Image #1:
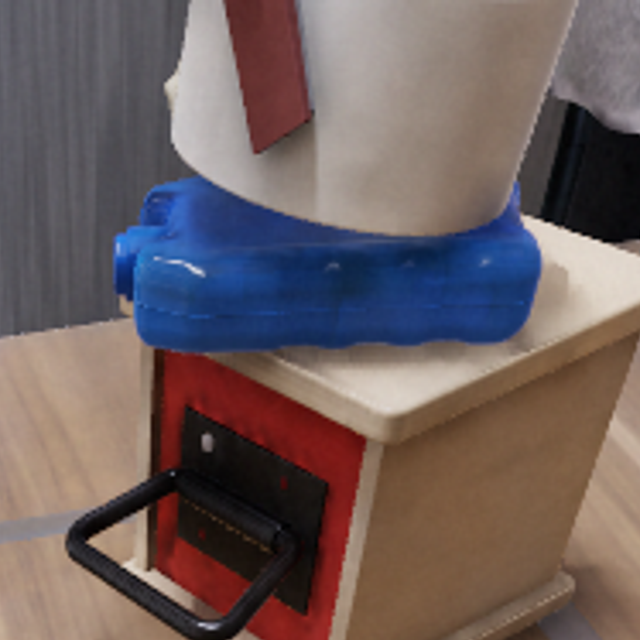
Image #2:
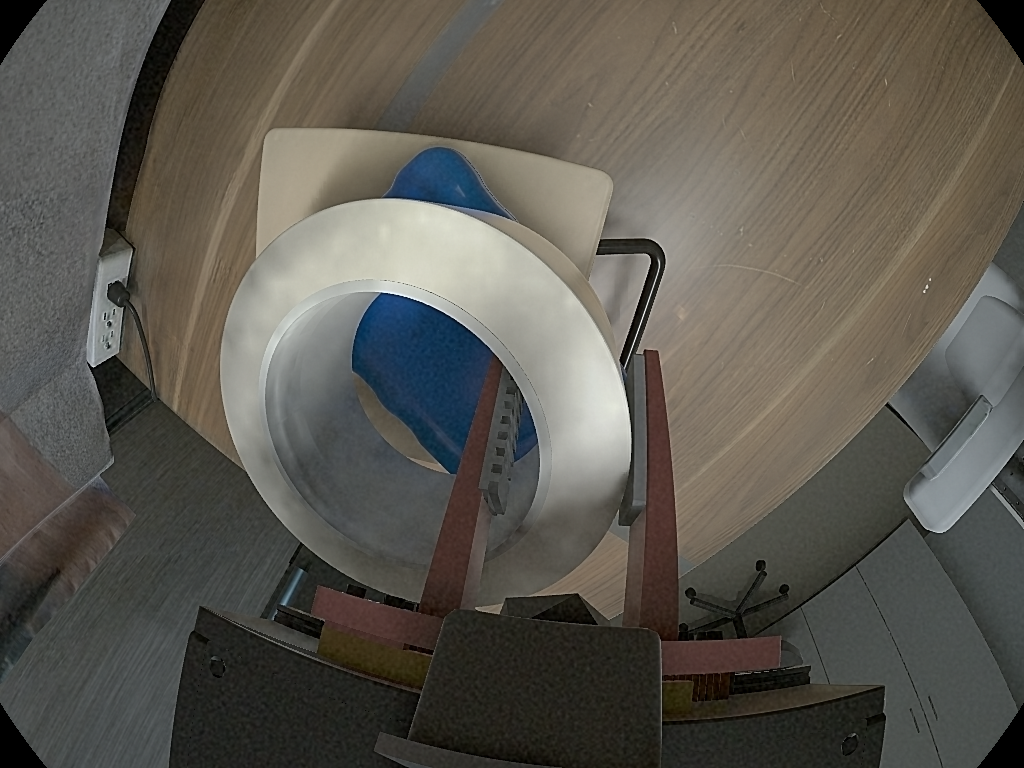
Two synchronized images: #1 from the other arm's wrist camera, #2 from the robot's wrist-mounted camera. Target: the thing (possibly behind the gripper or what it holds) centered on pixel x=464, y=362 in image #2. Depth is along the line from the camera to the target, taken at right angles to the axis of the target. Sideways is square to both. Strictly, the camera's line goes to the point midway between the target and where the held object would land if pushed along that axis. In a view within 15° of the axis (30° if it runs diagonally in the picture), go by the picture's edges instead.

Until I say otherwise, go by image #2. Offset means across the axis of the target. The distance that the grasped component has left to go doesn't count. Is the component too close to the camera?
No.
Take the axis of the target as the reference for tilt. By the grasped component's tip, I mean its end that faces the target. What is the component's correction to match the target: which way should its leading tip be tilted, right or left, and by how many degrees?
Left, 8 degrees
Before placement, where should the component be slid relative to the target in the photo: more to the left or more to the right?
It should be slid more to the right.
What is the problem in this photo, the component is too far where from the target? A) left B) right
A
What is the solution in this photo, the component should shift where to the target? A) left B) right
B
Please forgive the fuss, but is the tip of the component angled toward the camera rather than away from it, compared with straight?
No
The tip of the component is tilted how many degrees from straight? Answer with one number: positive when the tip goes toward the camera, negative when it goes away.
-3°
